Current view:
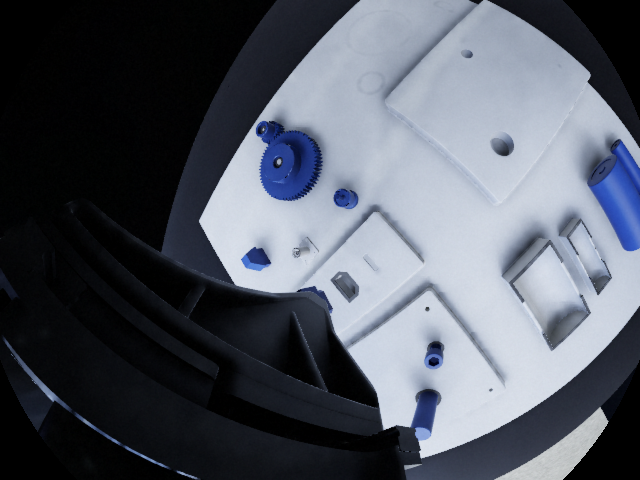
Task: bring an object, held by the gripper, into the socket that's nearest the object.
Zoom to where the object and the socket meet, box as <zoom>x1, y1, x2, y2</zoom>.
<zoom>280, 250, 380, 350</zoom>
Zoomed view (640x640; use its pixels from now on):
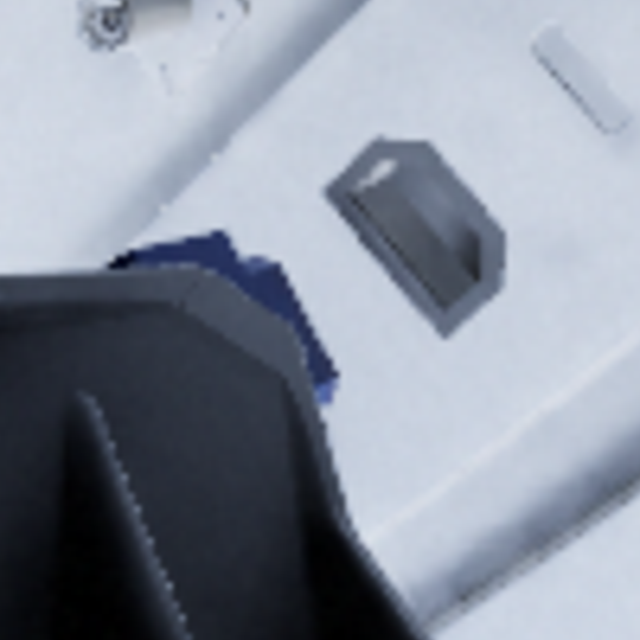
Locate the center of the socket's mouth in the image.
(421,228)
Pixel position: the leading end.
(278,337)
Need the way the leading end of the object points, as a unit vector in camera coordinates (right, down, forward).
[0.47, 0.06, 0.88]
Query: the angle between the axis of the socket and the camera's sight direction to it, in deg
28 degrees
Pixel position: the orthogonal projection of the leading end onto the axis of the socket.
(276,315)
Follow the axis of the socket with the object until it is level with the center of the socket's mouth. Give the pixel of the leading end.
(423,247)
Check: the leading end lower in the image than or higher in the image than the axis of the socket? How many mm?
Lower, 2.3 mm
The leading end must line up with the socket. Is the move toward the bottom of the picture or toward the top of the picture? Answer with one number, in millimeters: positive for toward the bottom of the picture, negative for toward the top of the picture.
-2.3
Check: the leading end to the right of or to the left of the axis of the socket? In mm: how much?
Right, 0.3 mm
